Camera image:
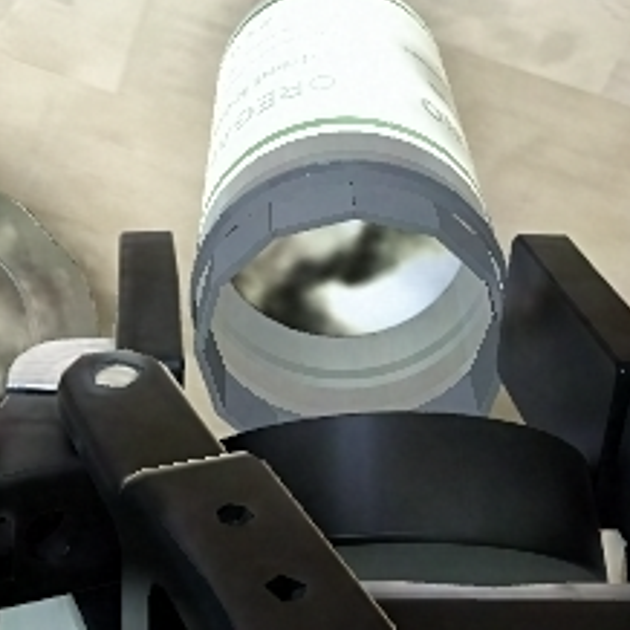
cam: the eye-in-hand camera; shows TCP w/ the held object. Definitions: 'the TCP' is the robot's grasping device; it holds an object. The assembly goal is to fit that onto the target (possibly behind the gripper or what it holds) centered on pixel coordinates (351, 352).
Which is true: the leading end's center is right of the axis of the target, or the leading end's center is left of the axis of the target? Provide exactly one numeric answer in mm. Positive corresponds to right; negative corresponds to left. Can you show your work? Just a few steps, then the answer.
Leading end at (369, 488), target at (351, 352)
Gap along the axis ≈ 29.6 mm
Pushed straight on, it lands at (353, 351)
Its miss has a component of 1.7 px right
Scale that way ≈ 7.2 px/mm
Offset = 1.7 / 7.2 = 0.2 mm
Final answer: 0.2
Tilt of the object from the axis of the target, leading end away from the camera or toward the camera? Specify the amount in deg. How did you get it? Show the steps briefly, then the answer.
If it were straight, the object would be seen about 40° from end-on
It's seen about 72° from end-on
Its rear end leans 72 - 40 = 32° away from the camera, so its leading end points toward the camera
Final answer: toward, 32 deg
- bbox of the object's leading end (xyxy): [159, 409, 588, 547]
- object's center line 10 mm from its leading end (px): (377, 572)
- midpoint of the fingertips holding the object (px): (332, 292)
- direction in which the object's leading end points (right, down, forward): [0.01, -0.86, 0.51]
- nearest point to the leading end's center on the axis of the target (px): (367, 489)
